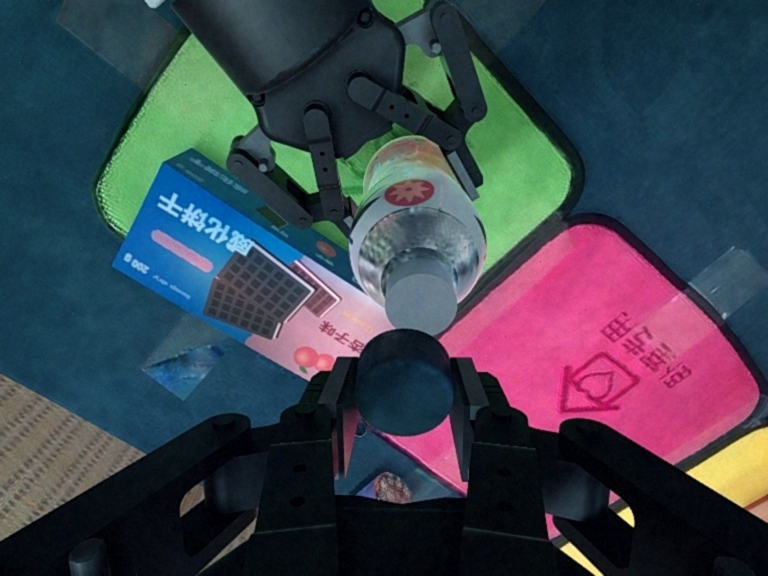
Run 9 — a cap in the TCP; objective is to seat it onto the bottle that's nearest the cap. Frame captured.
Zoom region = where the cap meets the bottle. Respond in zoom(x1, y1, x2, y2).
zoom(310, 210, 520, 420)
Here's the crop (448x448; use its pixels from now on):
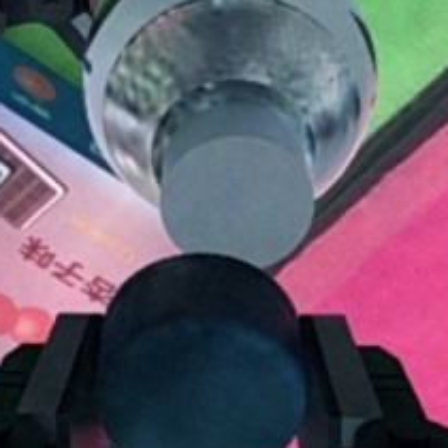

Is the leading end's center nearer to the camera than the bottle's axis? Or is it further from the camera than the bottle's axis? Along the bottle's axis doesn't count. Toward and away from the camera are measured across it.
further

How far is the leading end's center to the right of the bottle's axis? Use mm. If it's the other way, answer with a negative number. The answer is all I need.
-6.8

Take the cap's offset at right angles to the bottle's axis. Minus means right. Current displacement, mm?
6.8 mm
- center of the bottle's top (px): [237, 206]
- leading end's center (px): [200, 336]
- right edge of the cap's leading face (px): [301, 334]
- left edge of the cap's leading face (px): [101, 338]
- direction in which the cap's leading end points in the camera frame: [0.05, -0.44, 0.90]
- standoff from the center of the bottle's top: 22.4 mm
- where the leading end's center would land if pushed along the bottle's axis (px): [200, 263]
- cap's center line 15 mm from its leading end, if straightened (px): [201, 396]
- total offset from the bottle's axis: 13.2 mm
